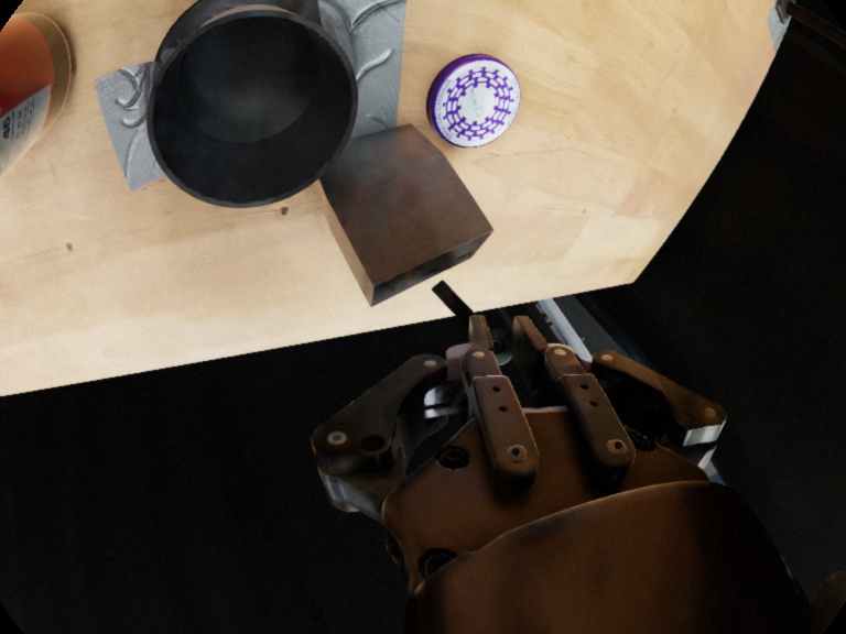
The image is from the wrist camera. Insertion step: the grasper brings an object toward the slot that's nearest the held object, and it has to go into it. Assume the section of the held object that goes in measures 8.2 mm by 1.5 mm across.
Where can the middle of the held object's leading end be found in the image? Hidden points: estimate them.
(436, 284)

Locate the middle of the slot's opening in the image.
(429, 272)

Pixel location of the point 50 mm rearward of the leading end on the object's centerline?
(503, 354)

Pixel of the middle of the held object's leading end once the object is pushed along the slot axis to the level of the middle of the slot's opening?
(429, 272)

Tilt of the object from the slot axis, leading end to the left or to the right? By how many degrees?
Left, 14°

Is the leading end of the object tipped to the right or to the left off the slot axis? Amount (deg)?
Left, 14°

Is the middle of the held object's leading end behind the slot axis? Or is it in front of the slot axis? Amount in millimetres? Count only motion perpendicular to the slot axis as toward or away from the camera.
Can't tell exactly from this view: somewhere between 5.0 mm in front and 7.0 mm behind. I'd look again from closer, or from another side.

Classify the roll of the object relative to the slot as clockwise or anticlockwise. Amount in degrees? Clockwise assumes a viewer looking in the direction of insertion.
Can't tell exactly from this view: probably between 2° anticlockwise and 35° anticlockwise. A closer look or another angle would help.
